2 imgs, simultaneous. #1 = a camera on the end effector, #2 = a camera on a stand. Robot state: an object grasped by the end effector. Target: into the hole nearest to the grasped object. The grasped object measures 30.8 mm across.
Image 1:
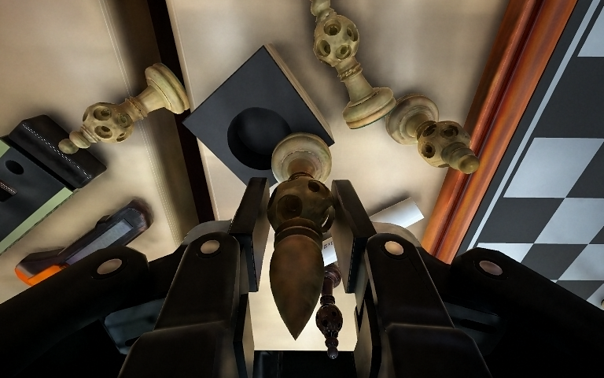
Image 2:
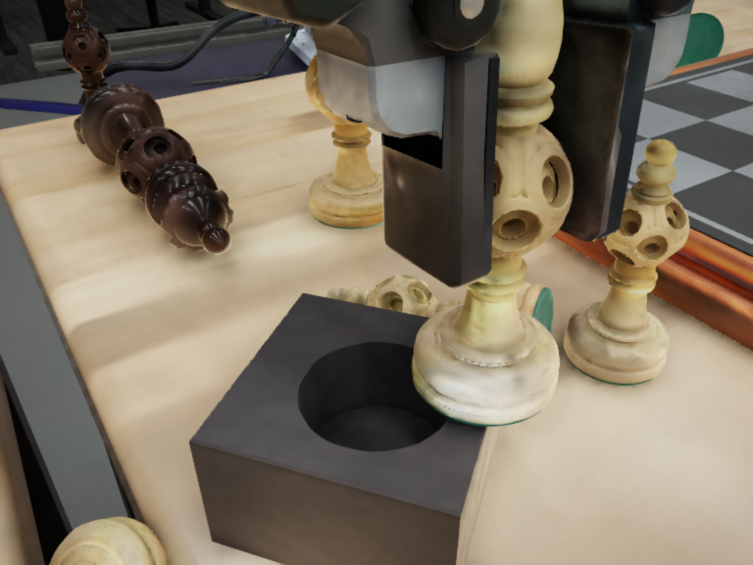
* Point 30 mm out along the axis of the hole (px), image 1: (249, 167)
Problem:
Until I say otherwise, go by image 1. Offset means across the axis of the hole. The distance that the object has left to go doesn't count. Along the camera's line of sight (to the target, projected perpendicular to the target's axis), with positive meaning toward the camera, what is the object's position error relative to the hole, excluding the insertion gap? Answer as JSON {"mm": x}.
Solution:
{"mm": -5}
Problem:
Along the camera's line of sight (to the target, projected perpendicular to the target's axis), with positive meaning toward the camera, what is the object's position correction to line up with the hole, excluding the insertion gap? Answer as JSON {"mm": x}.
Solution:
{"mm": 5}
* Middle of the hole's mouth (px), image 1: (260, 140)
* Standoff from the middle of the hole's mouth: 1 mm
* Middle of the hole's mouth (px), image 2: (376, 391)
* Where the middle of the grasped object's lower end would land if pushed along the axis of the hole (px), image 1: (301, 158)
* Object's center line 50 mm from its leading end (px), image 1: (301, 220)
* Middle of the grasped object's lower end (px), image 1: (301, 159)
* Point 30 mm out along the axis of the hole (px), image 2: (374, 272)
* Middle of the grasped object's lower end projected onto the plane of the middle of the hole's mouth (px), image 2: (481, 380)
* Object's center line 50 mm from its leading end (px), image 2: (505, 158)
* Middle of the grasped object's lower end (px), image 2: (482, 375)
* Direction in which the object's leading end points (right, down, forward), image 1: [0.00, -0.53, 0.85]
